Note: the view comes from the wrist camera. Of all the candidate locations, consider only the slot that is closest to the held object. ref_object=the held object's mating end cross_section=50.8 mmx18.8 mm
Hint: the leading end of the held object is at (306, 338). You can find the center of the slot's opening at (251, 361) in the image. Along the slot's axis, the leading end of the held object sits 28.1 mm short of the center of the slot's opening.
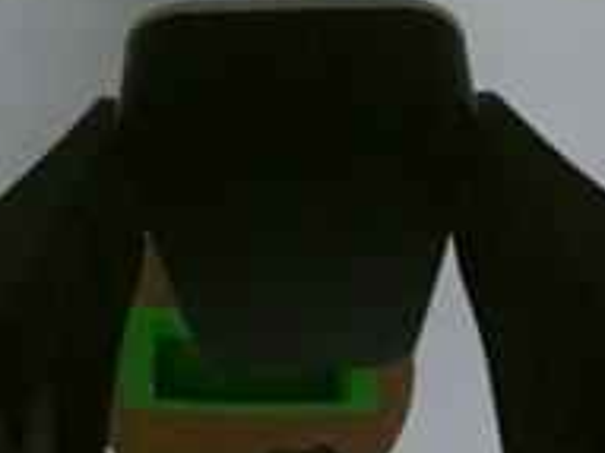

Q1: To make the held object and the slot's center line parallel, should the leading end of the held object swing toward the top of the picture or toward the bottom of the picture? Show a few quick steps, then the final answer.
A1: Leading end at (306, 338)
50 mm back along its center line: (302, 250)
If it were straight, that would be at (338, 271)
The difference has a component of 21.5 px toward the top of the picture
At about 4.84 px/mm, that's 21.5 / 4.84 = 4.4 mm
Its back end leans asin(4.4 / 50) = 5° that way, so its leading end points toward the bottom of the picture
Answer: up
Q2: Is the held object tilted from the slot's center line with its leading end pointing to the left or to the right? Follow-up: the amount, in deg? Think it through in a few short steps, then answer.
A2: Leading end at (306, 338)
50 mm back along its center line: (302, 250)
If it were straight, that would be at (338, 271)
The difference has a component of 34.8 px to the left
At about 5.25 px/mm, that's 34.8 / 5.25 = 6.6 mm
Its back end leans asin(6.6 / 50) = 8° that way, so its leading end points to the right
Answer: right, 8°
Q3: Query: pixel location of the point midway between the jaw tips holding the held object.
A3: (297, 140)
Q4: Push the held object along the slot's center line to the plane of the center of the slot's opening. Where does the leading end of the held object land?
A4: (293, 363)
